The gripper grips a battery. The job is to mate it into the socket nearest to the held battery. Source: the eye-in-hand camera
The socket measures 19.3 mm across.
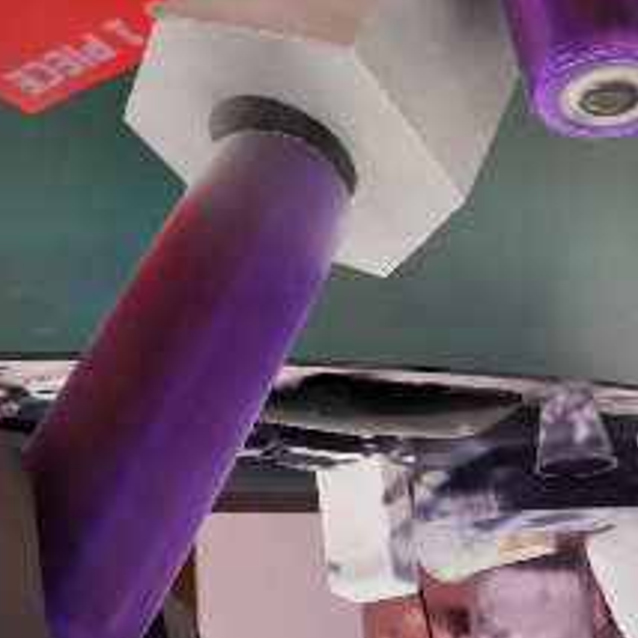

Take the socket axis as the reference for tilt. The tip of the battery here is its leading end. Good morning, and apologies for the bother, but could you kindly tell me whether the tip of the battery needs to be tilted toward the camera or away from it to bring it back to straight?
Toward
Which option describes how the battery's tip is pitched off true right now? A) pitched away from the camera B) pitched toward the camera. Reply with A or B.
A
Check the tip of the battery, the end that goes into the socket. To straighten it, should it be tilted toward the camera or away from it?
Toward the camera
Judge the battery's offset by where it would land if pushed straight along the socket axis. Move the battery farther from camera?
Yes
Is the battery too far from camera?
No
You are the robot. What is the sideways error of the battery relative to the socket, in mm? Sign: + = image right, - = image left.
+2 mm
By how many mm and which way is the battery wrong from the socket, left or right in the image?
2 mm right
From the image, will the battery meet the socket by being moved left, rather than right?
Yes
